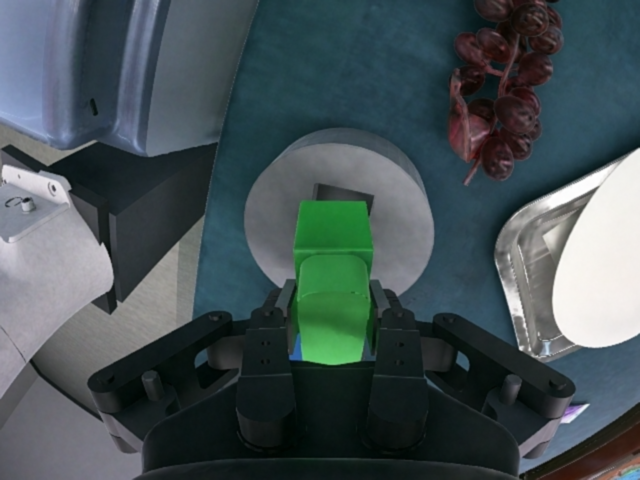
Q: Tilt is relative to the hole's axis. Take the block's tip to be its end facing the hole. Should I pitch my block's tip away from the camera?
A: Yes.

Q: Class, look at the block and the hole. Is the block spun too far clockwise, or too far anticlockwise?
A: anticlockwise

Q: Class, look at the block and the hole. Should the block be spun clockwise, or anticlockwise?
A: clockwise

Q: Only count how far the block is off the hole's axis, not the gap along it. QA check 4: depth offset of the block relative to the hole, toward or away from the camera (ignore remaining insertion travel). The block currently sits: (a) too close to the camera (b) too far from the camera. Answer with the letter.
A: a

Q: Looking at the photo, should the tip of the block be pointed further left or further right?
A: It should be pointed further right.

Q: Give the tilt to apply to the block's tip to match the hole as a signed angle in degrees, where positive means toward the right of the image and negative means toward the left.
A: +10°
